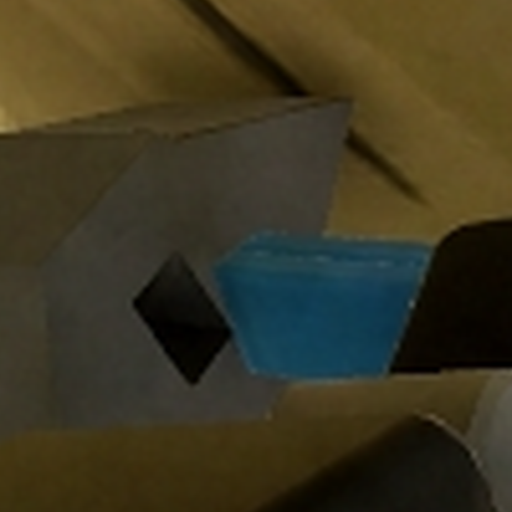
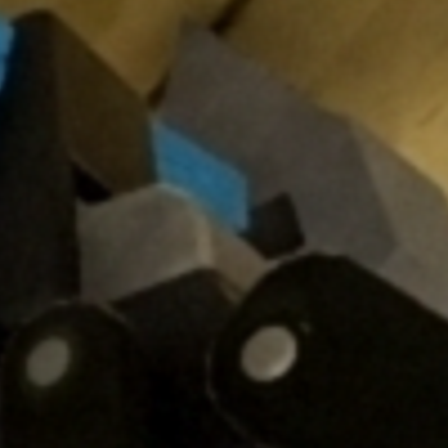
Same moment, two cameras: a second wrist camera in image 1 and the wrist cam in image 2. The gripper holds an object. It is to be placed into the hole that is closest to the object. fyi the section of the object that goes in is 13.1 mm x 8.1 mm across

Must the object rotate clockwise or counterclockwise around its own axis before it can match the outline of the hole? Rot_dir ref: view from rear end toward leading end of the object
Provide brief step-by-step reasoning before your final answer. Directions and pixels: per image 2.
Across its leading end, its midline runs from x=202, y=184 to x=205, y=241
Matched to the hole, that would run from x=196, y=187 to x=211, y=239
So it's rolled about 14° clockwise
=> counterclockwise
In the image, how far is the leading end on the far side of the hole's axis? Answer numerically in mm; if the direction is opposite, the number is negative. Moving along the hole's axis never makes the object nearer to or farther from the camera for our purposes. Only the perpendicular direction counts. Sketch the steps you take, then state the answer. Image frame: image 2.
Image 2: leading end at x=203, y=213, hole at x=254, y=238
Image 1: leading end at x=251, y=300, hole at x=184, y=318
Let g be the gap along the axis, d the offset away from image 2's camera, and s the offset downward in image 2
s ≈ 0.2 mm
In image 2 it looks 7.5 mm out along the axis: 0.5 g + 0.86 d = 7.5
In image 1 it looks 6.8 mm out along the axis: 0.68 g - 0.02 d - 0.73 s = 6.8
Solving: g = 10.3 mm, d = 2.7 mm
=> 2.7
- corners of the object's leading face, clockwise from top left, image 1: x=207, y=267, x=256, y=228, x=292, y=332, x=246, y=373
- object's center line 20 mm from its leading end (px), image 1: x=396, y=317
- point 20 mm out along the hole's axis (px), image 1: x=316, y=334
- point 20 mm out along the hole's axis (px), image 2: x=183, y=200
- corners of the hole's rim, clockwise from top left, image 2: x=203, y=231, x=288, y=189, x=306, y=244, x=219, y=285
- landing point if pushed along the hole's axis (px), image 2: x=238, y=231
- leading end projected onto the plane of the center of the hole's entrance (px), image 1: x=186, y=294
